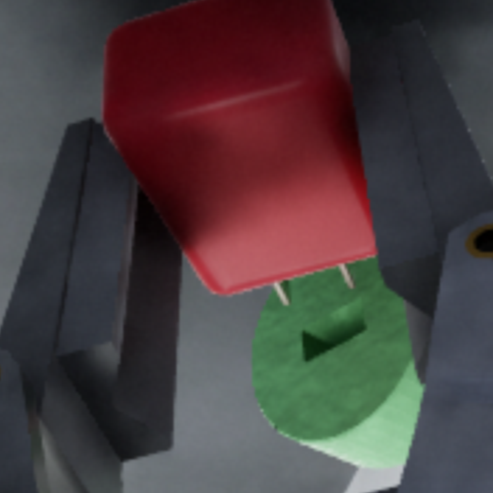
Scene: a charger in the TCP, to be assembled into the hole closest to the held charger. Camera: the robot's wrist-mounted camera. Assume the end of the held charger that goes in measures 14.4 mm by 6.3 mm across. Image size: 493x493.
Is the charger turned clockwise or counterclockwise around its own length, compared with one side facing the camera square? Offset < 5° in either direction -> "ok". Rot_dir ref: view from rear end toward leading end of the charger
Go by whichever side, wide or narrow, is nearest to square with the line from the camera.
Clockwise
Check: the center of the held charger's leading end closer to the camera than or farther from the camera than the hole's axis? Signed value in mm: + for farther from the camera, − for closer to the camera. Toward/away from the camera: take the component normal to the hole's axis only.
-2.9
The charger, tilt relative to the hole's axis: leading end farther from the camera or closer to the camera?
Farther
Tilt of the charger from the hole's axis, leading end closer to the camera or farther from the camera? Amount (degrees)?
15° farther
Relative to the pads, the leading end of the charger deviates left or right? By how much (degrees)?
1° right
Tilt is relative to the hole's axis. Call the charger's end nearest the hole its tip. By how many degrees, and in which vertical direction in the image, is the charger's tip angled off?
21° down
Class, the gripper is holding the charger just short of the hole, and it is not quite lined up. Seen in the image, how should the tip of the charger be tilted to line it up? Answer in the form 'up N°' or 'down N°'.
up 21°
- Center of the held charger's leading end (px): (319, 284)
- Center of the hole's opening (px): (332, 330)
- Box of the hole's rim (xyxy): [300, 296, 366, 363]
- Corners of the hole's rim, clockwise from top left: (300, 329), (361, 296), (366, 331), (304, 363)
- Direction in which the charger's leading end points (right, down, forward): [0.29, 0.57, 0.77]
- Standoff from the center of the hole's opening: 11.2 mm
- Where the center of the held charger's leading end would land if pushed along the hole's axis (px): (357, 305)
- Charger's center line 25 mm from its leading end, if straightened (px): (223, 233)
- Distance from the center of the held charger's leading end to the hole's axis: 7.1 mm
